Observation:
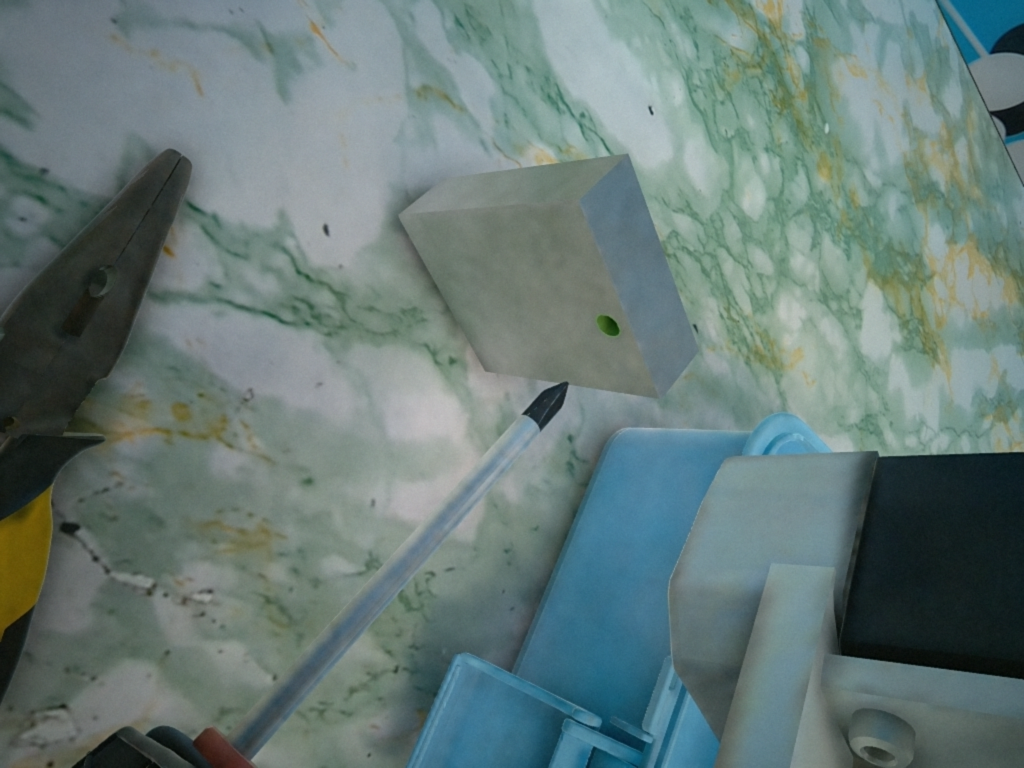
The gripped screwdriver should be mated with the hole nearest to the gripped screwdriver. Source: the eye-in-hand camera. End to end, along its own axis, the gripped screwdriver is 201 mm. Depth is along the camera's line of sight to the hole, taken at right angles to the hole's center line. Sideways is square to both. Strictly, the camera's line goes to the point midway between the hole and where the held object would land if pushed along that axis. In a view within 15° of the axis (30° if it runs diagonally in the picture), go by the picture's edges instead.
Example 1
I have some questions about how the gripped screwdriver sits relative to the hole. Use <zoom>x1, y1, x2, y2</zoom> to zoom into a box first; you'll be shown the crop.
<zoom>500, 280, 670, 450</zoom>
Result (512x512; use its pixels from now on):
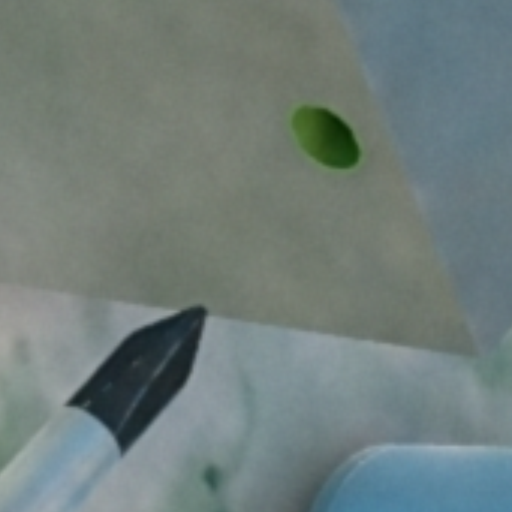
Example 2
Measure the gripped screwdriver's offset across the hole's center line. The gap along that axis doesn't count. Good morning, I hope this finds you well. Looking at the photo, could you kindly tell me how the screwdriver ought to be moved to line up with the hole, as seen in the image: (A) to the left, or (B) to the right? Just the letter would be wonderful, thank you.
A
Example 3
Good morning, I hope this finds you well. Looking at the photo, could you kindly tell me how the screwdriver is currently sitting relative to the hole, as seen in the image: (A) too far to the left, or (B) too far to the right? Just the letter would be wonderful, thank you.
B
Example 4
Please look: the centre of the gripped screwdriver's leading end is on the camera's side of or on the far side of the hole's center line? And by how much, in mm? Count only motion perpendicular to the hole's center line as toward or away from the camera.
camera's side, 3.5 mm
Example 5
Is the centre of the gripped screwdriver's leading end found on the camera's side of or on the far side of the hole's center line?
camera's side
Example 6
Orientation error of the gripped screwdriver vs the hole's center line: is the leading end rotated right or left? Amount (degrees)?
right, 0.6 degrees
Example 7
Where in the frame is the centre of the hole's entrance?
[325, 137]
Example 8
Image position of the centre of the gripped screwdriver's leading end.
[202, 309]
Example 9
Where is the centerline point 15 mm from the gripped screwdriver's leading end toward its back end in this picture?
[89, 435]
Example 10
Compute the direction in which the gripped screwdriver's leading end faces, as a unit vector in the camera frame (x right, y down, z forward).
[0.61, -0.63, 0.48]
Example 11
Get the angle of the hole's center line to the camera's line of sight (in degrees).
53.7 degrees
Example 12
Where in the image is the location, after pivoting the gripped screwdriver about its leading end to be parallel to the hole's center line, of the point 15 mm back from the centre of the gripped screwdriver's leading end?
[90, 437]
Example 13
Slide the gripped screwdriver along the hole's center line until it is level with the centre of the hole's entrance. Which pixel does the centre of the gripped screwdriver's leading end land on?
[357, 132]
